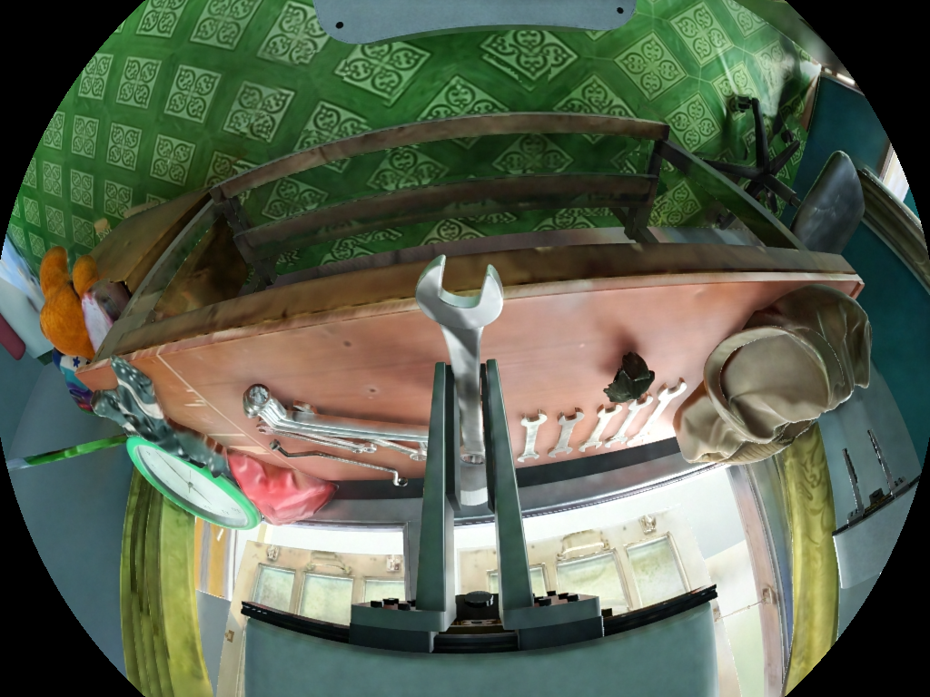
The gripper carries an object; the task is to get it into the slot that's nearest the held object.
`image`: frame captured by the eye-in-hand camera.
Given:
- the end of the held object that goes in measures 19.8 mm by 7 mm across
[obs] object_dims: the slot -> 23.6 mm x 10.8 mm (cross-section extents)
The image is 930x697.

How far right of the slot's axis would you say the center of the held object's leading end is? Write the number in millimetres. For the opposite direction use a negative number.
4.0
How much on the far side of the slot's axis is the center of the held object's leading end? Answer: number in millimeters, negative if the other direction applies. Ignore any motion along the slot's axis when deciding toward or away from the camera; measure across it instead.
-2.6
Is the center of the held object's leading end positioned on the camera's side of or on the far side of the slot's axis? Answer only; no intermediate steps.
camera's side
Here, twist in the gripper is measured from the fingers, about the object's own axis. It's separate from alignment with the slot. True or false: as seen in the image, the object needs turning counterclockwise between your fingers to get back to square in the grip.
True
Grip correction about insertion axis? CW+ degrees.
-9°
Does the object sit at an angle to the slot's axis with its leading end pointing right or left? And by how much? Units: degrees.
0°
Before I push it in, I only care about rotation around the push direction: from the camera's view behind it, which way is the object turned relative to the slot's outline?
Clockwise
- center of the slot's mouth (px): (468, 459)
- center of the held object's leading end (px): (475, 459)
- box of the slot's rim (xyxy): [450, 449, 487, 468]
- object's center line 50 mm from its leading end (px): (472, 427)
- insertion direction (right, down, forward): [0.05, 0.63, 0.78]
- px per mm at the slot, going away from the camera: 1.4
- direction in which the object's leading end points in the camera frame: [0.06, 0.63, 0.77]
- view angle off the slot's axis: 20°
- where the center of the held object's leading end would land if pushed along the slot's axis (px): (475, 462)
